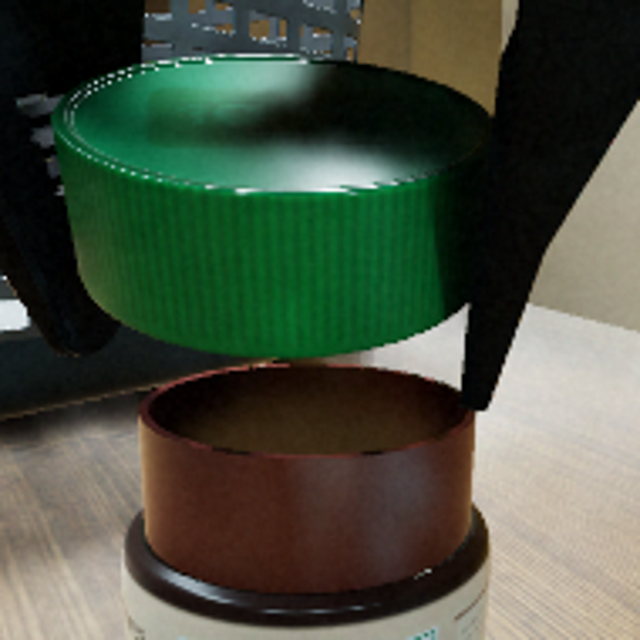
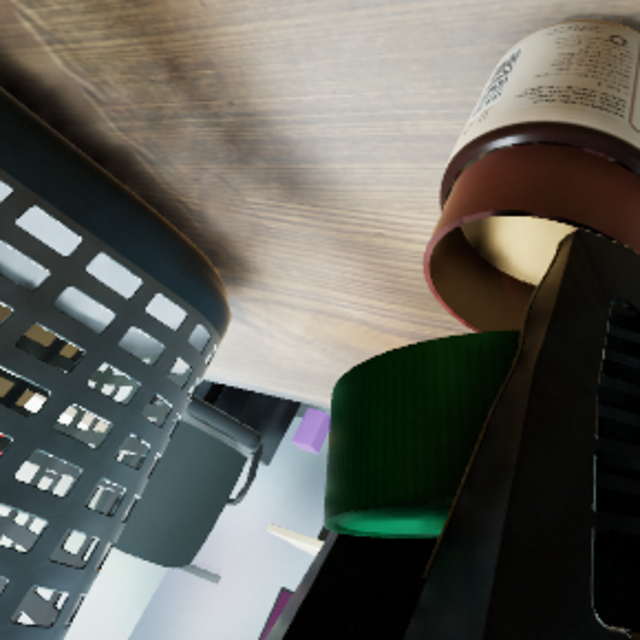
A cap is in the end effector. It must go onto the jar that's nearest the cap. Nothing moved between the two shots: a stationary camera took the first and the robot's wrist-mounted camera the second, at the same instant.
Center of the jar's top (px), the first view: (313, 401)
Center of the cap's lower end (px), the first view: (290, 250)
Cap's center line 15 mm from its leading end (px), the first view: (287, 166)
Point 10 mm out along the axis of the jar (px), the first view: (313, 346)
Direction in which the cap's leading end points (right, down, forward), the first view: [-0.08, 0.80, 0.60]
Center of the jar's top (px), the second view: (535, 296)
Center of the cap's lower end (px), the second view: (490, 395)
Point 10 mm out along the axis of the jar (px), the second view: (527, 330)
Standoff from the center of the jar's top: 26.3 mm
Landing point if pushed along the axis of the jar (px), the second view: (517, 299)
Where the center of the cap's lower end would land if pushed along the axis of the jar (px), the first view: (290, 395)
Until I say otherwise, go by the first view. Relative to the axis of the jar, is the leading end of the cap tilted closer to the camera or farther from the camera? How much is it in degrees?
21 deg farther
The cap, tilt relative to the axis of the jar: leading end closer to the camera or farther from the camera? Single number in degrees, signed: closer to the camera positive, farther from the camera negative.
-21
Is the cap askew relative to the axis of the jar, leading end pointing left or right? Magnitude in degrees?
1 deg right
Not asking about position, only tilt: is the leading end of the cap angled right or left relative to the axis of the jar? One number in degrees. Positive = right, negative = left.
1
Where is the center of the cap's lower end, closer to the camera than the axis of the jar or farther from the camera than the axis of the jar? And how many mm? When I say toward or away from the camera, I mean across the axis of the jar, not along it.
3.8 mm farther
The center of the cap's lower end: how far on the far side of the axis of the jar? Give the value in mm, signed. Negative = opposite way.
3.8
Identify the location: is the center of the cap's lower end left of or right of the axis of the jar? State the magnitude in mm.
4.0 mm left
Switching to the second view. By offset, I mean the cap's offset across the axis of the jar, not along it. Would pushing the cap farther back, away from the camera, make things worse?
Yes
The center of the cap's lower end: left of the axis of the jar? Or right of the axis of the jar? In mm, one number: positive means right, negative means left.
-4.3
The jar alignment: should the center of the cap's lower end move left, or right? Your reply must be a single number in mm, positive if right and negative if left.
4.3
